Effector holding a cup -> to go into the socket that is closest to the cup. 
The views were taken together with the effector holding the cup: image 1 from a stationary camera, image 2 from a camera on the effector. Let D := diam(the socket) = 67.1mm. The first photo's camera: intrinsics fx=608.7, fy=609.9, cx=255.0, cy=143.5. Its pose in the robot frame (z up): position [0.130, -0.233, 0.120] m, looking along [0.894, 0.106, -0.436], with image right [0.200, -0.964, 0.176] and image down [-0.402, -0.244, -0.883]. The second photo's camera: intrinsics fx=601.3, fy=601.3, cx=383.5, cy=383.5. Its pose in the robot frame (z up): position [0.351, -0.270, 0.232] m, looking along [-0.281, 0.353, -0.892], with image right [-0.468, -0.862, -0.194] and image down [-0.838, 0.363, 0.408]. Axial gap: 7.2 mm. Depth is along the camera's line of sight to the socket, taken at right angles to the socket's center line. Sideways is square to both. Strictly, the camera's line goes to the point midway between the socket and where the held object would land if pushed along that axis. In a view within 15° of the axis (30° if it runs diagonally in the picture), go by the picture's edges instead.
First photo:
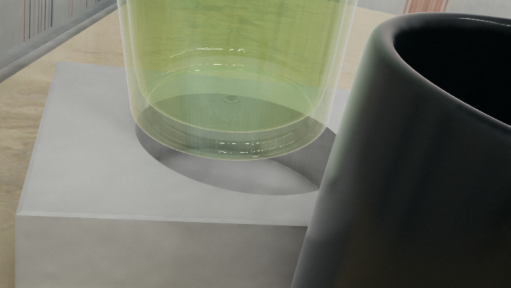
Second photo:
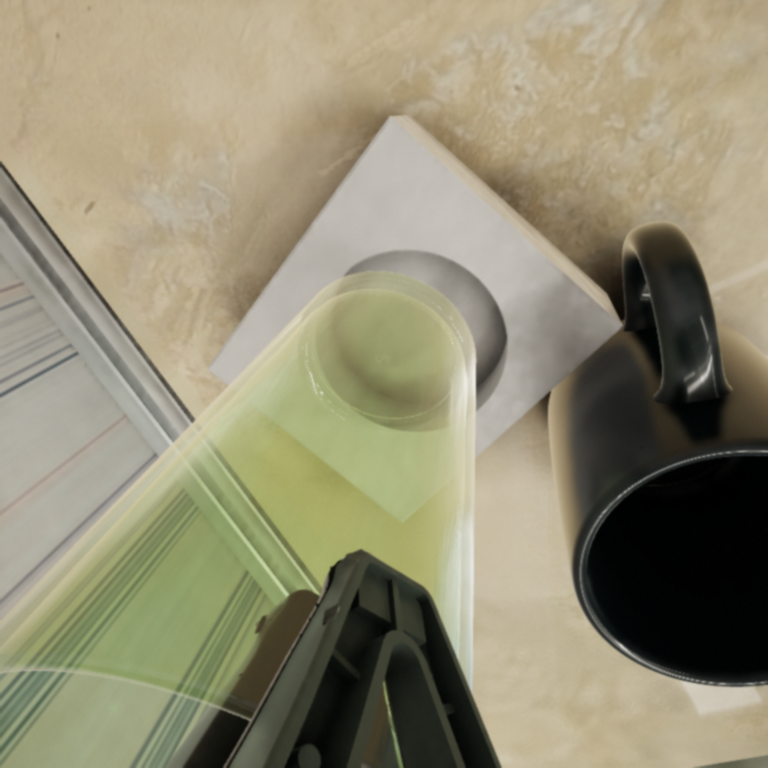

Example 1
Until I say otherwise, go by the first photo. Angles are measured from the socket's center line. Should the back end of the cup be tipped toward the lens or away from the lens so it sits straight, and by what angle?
Away from the lens, 6.2°

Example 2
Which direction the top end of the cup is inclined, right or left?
It is inclined to the left.

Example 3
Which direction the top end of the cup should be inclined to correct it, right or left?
It should be inclined to the right.

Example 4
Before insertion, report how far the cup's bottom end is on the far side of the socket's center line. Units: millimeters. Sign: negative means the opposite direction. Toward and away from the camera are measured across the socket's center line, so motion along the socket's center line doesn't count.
3.6

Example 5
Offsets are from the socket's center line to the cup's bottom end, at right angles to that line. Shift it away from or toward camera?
Toward
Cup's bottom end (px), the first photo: (230, 108)
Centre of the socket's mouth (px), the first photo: (244, 136)
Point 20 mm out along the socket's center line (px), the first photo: (255, 76)
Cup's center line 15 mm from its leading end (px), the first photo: (233, 63)
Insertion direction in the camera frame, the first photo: [-0.18, 0.88, 0.44]
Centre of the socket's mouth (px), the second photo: (408, 346)
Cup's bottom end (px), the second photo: (385, 354)
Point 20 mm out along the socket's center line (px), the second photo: (398, 368)
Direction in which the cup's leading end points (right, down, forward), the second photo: [0.21, -0.54, 0.82]
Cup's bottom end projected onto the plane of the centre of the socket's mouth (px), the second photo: (389, 347)
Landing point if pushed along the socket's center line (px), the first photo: (227, 128)

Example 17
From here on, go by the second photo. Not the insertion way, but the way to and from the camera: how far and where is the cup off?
3.4 mm too far from the camera
